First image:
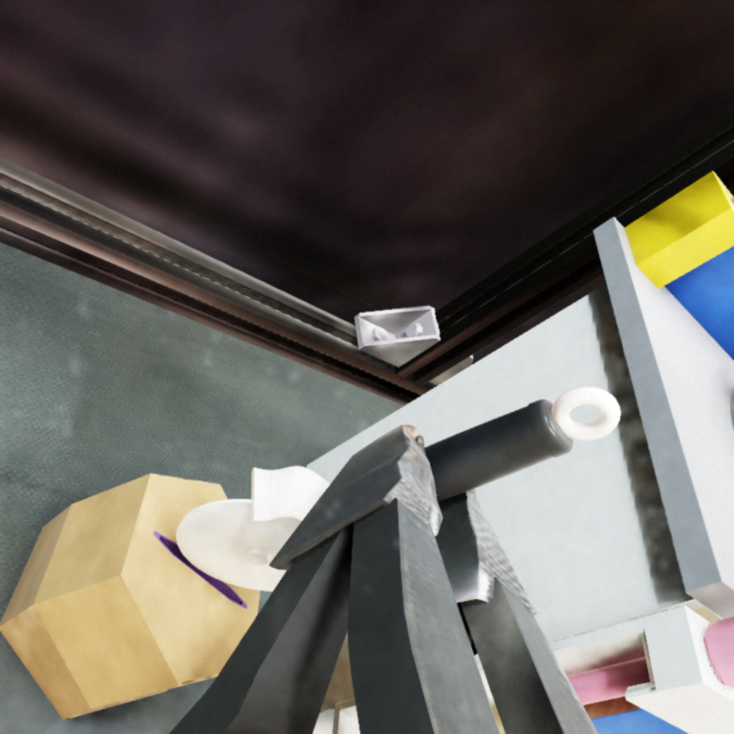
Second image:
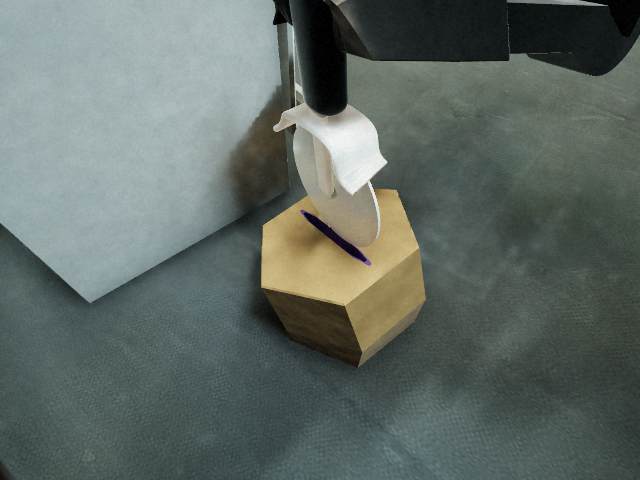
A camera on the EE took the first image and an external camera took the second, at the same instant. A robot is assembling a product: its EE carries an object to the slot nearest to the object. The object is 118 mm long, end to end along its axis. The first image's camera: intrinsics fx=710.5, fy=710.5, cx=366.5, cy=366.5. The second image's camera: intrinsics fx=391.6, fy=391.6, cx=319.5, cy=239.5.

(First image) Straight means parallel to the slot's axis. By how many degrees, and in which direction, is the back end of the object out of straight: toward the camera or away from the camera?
10.7°, toward the camera

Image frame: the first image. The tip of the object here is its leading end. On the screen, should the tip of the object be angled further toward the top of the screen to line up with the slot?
Yes

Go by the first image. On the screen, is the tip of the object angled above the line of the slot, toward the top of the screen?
No

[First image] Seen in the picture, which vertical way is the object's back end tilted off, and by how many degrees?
Up, 2.3°

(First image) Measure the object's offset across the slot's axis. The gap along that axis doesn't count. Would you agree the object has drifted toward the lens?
Yes

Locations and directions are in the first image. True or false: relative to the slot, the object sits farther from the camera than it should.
False

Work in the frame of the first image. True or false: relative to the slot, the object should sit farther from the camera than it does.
True
